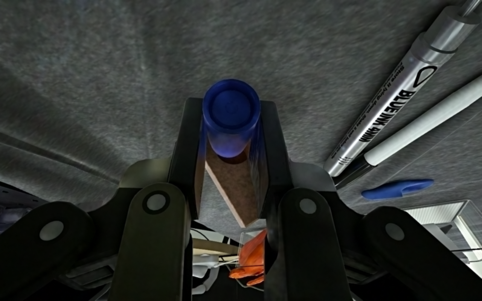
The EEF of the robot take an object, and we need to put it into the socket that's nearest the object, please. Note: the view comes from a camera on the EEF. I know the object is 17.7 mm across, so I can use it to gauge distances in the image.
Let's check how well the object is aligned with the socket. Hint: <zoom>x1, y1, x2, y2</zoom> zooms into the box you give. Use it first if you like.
<zoom>140, 40, 290, 190</zoom>
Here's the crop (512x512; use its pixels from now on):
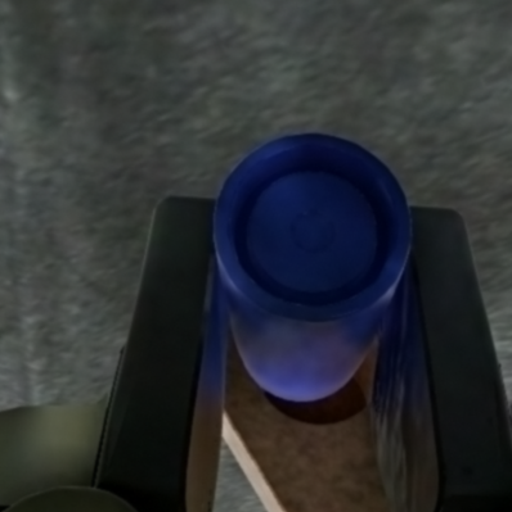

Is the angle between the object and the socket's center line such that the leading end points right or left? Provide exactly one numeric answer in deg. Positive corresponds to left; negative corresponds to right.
1

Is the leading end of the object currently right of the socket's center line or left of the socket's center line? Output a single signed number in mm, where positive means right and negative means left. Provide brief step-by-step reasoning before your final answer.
Leading end at (301, 341), socket at (319, 361)
Gap along the axis ≈ 8.3 mm
Pushed straight in, it lands at (300, 360)
Its miss has a component of 19.2 px left
Scale that way ≈ 6.73 px/mm
Offset = 19.2 / 6.73 = 2.9 mm
Final answer: -2.9

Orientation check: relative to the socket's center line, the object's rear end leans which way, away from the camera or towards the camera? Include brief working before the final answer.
If it were straight, the object would be seen about 21° from end-on
It's seen about 12° from end-on
Its rear end leans 21 - 12 = 9° towards the camera, so its leading end points away from the camera
Final answer: Towards

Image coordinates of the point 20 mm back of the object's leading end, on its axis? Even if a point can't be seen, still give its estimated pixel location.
(305, 304)

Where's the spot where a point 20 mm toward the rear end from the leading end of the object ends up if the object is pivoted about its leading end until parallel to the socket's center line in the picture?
(304, 280)
